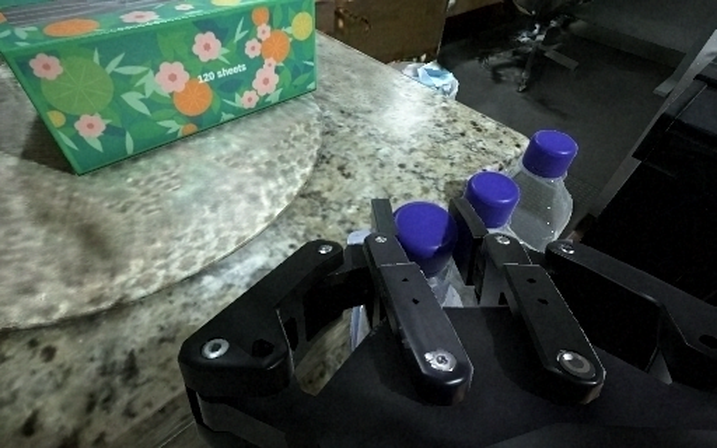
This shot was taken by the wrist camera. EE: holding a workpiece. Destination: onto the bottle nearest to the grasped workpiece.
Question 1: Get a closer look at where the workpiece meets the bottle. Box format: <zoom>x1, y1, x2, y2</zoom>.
<zoom>330, 200, 480, 350</zoom>
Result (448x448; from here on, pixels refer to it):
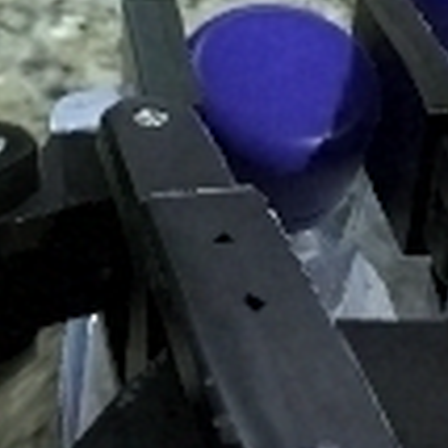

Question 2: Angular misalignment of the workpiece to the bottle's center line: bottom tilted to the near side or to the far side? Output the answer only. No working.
Far side

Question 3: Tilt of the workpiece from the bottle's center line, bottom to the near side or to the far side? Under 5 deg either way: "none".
none

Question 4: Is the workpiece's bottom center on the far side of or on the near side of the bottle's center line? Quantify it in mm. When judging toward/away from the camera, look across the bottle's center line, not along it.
Far side, 3.0 mm

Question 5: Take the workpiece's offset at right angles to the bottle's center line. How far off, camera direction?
3.0 mm too far from the camera.

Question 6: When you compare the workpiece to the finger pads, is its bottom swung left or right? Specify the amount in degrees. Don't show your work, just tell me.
Left, 1 deg

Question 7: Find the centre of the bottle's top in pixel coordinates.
(291, 201)

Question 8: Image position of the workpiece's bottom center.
(257, 155)

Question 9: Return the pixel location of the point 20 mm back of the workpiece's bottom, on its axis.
(281, 71)

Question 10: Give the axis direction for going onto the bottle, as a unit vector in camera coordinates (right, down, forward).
[-0.05, 0.68, 0.73]

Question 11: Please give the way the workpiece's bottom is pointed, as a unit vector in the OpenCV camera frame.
[-0.05, 0.64, 0.77]

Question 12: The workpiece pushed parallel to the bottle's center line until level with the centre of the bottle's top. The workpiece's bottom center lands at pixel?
(252, 174)

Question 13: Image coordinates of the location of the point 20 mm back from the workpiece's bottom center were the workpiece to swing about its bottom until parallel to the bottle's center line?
(281, 65)

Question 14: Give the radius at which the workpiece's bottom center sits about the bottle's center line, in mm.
7.4 mm
